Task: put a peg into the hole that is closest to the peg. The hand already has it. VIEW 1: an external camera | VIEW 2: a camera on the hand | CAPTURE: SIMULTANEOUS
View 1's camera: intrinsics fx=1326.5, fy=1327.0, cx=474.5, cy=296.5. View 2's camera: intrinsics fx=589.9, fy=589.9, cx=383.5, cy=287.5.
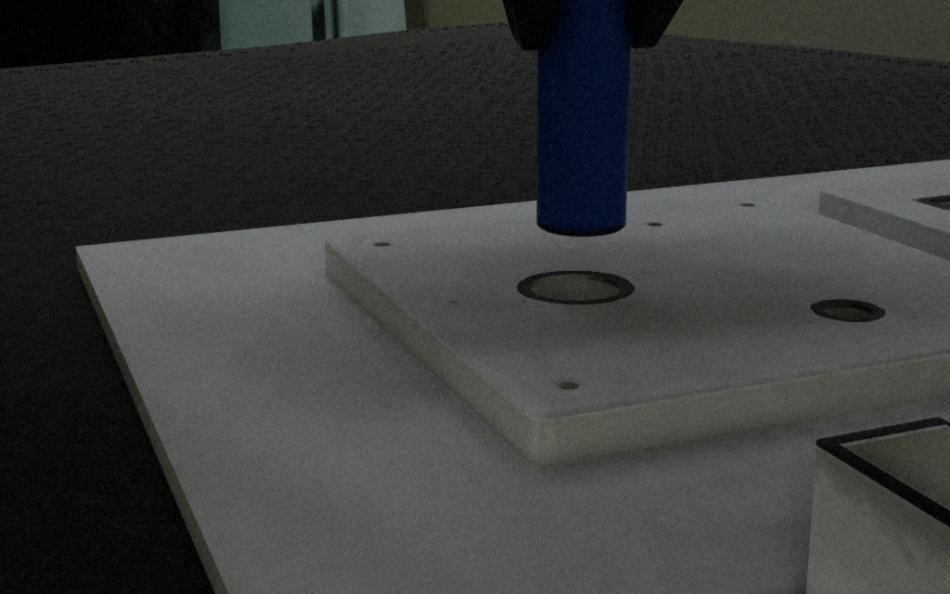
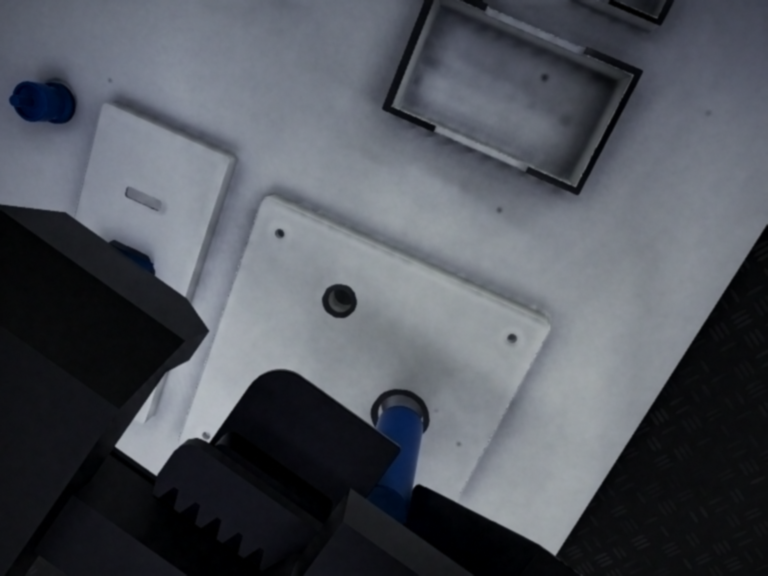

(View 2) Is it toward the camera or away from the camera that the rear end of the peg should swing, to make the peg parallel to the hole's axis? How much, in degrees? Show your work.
Leading end at (400,426)
30 mm back along its center line: (388,472)
If it were straight, that would be at (387,473)
The difference has a component of 1.0 px toward the camera
At about 2.85 px/mm, that's 1.0 / 2.85 = 0.4 mm
Its rear end leans asin(0.4 / 30) = 1° that way, so its leading end points away from the camera
=> 1° away
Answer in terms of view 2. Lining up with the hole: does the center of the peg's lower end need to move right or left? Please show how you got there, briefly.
Leading end at (400,426), hole at (400,415)
Gap along the axis ≈ 12.6 mm
Pushed straight in, it lands at (404,409)
Its miss has a component of 2.7 px right
Scale that way ≈ 2.68 px/mm
Offset = 2.7 / 2.68 = 1.0 mm
=> left
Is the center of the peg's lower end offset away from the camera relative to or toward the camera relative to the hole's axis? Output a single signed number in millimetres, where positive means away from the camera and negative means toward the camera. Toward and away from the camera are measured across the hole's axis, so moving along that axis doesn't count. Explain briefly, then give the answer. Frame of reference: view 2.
View 2: leading end at (400,426), hole at (400,415)
View 1: leading end at (581,225), hole at (575,287)
Let g be the gap along the axis, d the offset away from view 2's camera, and s the offset to the right in view 2
s ≈ 1.0 mm
In view 2 it looks 3.4 mm out along the axis: 0.48 g + 0.88 d = 3.4
In view 1 it looks 11.2 mm out along the axis: 0.96 g + 0.23 d - 0.17 s = 11.2
Solving: g = 12.6 mm, d = -3.0 mm
=> -3.0
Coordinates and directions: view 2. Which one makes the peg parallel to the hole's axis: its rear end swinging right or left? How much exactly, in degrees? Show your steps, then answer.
Leading end at (400,426)
30 mm back along its center line: (388,472)
If it were straight, that would be at (387,473)
The difference has a component of 0.8 px right
At about 3.29 px/mm, that's 0.8 / 3.29 = 0.2 mm
Its rear end leans asin(0.2 / 30) = 0° that way
=> 0°
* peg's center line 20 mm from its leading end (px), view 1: (582,116)
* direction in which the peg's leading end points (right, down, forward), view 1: [0.01, 0.95, 0.31]
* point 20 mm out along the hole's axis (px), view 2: (392,443)
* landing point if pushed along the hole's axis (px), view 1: (580,291)
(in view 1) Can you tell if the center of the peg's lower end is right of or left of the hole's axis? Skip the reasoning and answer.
right
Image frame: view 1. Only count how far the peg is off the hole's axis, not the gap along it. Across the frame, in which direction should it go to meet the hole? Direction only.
left
